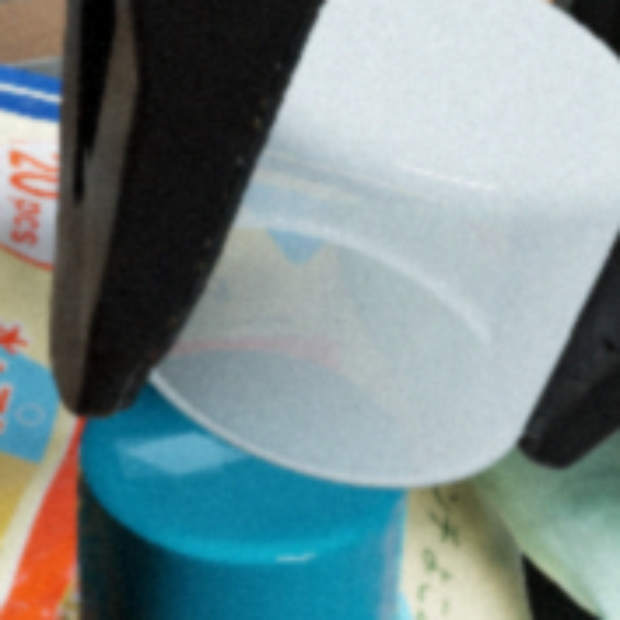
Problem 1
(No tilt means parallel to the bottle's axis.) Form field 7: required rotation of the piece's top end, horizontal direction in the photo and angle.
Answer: Left, 14°
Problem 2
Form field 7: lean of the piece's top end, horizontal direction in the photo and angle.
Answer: Right, 14°
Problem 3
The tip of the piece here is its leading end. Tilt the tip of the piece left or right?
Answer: Right
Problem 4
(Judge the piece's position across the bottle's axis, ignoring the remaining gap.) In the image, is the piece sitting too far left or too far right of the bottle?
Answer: Right
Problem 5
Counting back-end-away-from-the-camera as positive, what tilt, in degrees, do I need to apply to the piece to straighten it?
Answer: -2 degrees
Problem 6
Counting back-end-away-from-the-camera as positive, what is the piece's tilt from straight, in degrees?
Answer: 2 degrees
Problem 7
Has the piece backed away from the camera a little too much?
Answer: Yes
